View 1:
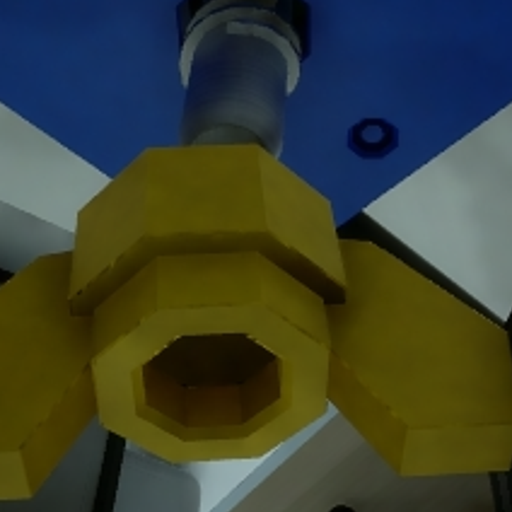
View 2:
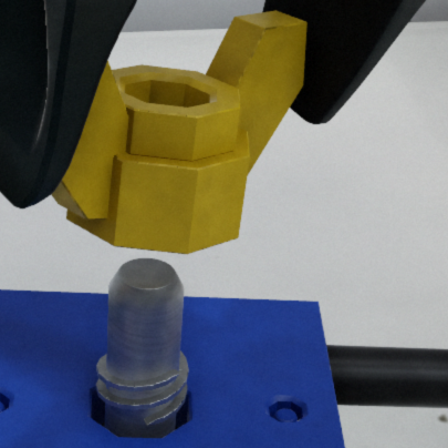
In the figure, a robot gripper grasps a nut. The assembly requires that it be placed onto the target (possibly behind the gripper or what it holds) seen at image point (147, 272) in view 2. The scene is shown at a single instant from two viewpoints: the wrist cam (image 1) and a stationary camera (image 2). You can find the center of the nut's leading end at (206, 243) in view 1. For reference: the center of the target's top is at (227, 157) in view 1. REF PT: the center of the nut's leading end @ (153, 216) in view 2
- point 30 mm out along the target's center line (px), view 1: (208, 303)
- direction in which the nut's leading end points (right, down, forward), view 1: [-0.07, -0.66, 0.75]
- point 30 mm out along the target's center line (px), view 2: (153, 145)
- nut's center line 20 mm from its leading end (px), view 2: (164, 123)
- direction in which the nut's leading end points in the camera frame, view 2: [-0.13, 0.90, 0.43]
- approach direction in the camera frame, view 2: [-0.08, 0.84, 0.54]
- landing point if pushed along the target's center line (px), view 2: (150, 282)
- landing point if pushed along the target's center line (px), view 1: (216, 172)
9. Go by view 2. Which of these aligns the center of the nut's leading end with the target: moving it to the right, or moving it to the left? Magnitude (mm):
0.8 mm left
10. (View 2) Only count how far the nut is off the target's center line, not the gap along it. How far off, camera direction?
3.5 mm too close to the camera.
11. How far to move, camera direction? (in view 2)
3.5 mm away from the camera.
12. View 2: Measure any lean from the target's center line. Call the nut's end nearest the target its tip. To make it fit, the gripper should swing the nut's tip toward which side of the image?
Right
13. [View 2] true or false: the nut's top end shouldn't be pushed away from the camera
true
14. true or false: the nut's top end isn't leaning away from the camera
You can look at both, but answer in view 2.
false
